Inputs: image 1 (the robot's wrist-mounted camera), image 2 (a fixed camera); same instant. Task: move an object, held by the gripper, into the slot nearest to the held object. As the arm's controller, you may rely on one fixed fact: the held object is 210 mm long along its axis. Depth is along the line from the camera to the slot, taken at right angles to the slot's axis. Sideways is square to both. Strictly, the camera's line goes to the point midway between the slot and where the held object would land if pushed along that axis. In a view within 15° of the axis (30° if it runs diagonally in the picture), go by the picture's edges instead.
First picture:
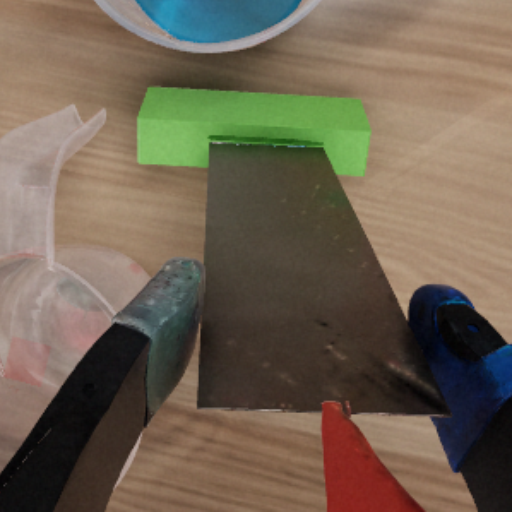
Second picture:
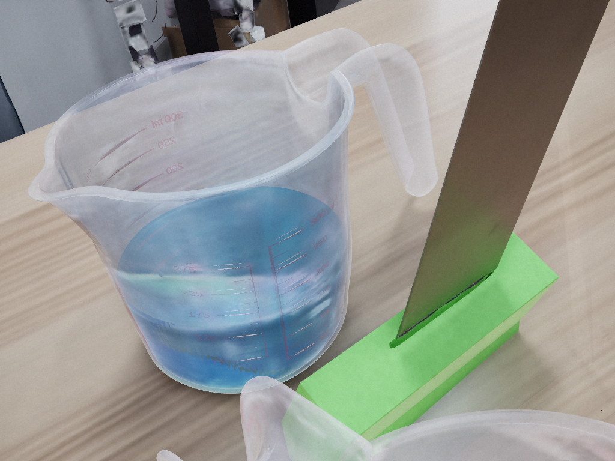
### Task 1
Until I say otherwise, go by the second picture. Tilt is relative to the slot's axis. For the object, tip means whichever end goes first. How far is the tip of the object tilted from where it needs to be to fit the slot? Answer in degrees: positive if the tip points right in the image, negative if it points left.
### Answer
+10°

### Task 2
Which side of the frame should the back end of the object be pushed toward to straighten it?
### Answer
Right

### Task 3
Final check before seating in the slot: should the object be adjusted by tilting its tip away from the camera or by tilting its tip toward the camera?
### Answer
It should be adjusted by tilting its tip 6° away from the camera.
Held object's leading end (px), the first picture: [266, 144]
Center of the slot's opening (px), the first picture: [265, 140]
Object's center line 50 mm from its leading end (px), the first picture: [280, 192]
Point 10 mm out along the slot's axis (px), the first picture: [266, 153]
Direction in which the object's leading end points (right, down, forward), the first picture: [-0.06, -0.24, 0.97]
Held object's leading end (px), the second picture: [448, 302]
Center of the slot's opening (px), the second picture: [443, 306]
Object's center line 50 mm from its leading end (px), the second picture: [499, 170]
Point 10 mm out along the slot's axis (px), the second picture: [456, 290]
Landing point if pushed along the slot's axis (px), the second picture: [445, 307]
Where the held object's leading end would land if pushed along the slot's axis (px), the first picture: [266, 141]
